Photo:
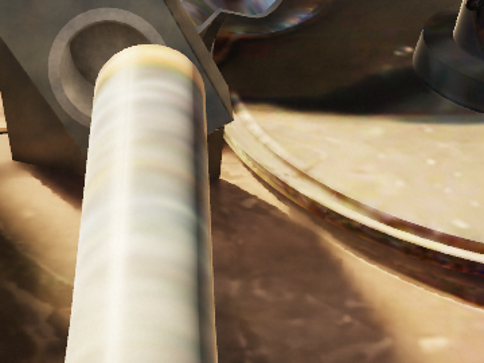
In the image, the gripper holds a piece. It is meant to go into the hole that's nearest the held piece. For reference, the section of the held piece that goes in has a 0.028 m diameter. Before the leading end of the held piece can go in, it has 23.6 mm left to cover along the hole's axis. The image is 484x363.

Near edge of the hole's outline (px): [116, 20]
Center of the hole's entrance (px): [110, 73]
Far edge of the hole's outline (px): [104, 121]

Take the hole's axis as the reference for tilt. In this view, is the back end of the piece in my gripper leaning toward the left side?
No

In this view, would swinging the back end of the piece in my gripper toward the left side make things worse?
No

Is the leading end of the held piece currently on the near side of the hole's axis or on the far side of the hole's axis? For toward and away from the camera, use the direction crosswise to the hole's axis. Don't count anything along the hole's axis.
Near side

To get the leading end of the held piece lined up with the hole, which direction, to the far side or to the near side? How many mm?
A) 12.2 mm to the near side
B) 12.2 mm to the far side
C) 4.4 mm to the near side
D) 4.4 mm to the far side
D

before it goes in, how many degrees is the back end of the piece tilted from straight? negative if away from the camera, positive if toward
-12°

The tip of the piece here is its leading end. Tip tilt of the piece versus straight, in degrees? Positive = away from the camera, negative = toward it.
-12°
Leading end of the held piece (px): [149, 94]
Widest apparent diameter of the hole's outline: 104 px
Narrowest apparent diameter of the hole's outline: 99 px
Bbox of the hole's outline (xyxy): [59, 20, 160, 121]
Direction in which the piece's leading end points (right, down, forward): [0.01, -0.76, 0.65]
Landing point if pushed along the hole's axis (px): [151, 64]
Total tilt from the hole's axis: 12°
